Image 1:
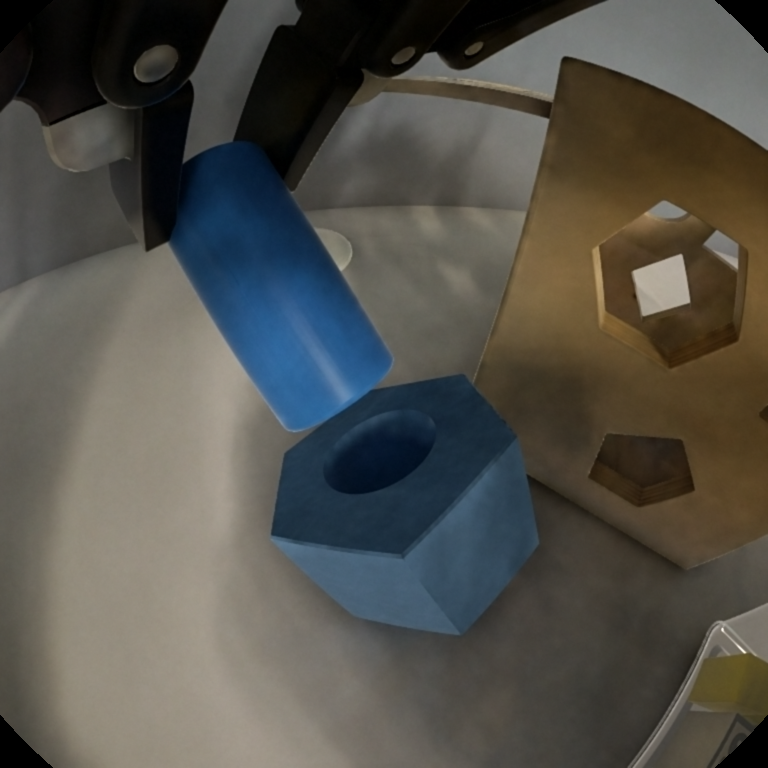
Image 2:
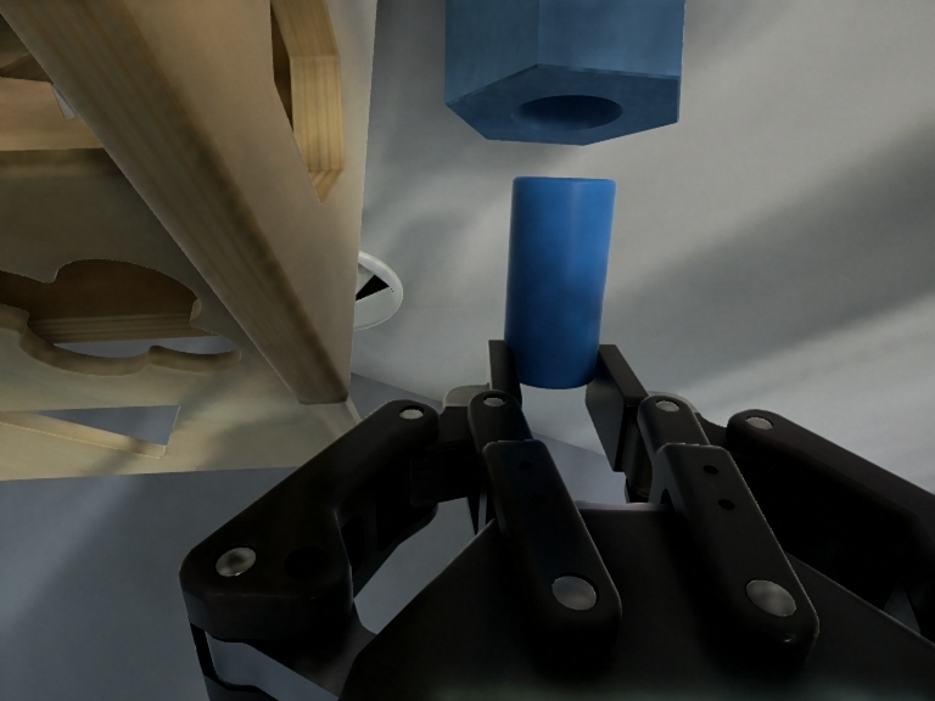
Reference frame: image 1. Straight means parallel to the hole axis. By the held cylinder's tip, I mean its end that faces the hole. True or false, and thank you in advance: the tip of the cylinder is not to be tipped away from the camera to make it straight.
False
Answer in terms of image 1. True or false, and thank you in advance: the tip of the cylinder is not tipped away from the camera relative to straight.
True
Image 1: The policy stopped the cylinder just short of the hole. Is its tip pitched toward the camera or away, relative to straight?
Its tip is pitched toward the camera.
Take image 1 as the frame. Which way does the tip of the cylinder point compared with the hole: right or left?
Right
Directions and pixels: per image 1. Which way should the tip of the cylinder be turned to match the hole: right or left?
Left
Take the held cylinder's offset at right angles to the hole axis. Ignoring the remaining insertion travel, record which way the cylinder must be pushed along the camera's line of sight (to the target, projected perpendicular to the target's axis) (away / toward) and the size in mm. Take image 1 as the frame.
Toward, 2 mm
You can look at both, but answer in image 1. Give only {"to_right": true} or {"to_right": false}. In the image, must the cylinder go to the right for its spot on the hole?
{"to_right": true}
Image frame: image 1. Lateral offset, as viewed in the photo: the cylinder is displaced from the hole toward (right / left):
Left
